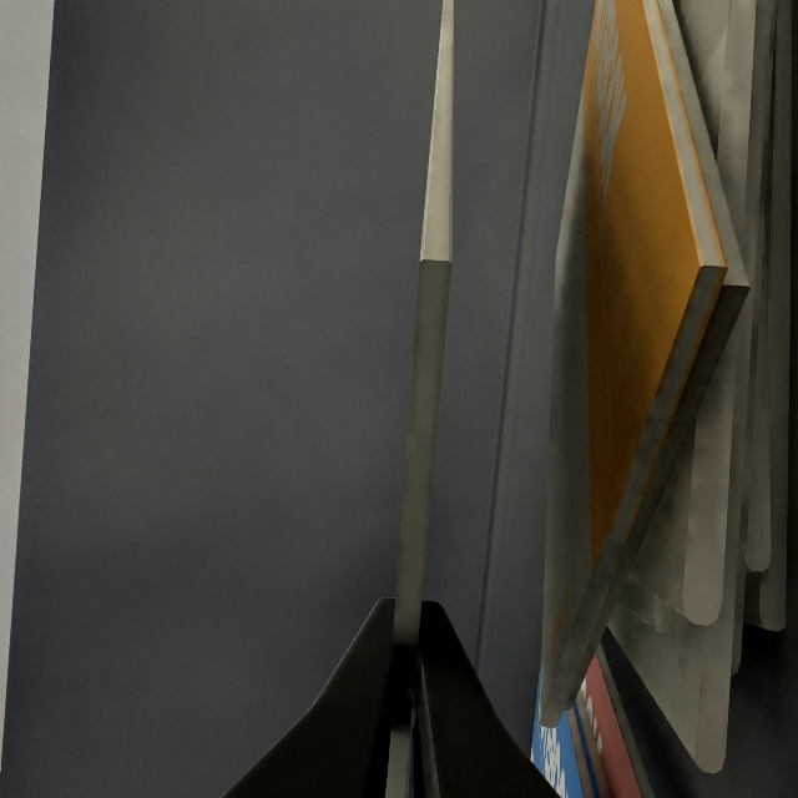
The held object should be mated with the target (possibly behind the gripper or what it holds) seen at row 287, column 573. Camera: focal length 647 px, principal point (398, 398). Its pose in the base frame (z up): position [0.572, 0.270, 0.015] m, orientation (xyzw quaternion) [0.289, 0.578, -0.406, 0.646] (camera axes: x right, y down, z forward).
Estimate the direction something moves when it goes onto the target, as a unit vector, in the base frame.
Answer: [0.00, 0.00, -1.00]
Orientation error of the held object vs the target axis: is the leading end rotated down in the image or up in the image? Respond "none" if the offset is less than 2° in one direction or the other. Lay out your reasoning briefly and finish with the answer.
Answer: Leading end at (432, 325)
10 mm back along its center line: (394, 323)
If it were straight, that would be at (394, 322)
The difference has a component of 0.5 px down in the image
At about 3.81 px/mm, that's 0.5 / 3.81 = 0.1 mm
Its back end leans asin(0.1 / 10) = 1° that way, so its leading end points up in the image
So: none
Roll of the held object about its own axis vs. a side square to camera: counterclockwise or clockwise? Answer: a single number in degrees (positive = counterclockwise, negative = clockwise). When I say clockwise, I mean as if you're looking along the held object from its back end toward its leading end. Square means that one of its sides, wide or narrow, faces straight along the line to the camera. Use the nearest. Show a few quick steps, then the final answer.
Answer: Across its leading end, its midline runs from (419, 502) to (453, 26)
Square to the camera, that would run from (415, 577) to (450, 48)
So it's rolled about 32° clockwise
So: -32
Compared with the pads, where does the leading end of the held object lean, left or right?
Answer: Right
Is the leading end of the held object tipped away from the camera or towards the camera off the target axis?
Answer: Away
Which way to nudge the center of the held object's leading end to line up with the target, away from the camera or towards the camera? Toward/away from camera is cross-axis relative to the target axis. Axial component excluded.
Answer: Away
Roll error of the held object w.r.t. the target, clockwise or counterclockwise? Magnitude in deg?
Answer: Counterclockwise, 8°
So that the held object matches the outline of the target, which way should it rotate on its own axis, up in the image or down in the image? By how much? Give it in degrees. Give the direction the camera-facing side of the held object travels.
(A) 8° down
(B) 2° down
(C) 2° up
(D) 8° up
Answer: A
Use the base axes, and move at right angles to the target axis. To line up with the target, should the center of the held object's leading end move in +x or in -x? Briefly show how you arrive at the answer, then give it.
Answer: Move down in the image ≈ -13.0 mm, along [0.93, 0.38, 0.00]
Move away from the camera ≈ 21.6 mm, along [0.38, -0.93, 0.00]
x: -13.0 × 0.93 + 21.6 × 0.38 = -3.9 mm
So: -x
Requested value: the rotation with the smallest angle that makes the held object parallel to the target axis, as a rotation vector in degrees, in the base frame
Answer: [7, 2, 0]
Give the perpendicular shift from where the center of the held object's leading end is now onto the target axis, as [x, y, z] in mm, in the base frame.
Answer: [-3.8, -24.9, 0.0]
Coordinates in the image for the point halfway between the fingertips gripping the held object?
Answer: (408, 628)
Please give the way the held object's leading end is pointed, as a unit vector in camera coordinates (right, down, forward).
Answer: [1.00, 0.06, -0.03]
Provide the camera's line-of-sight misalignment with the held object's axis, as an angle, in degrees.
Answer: 89°
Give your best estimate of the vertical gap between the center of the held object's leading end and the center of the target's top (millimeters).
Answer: 36.7 mm
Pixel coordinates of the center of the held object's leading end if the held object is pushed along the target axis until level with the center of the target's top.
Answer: (575, 336)
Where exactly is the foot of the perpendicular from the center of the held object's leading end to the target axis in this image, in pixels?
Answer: (444, 278)
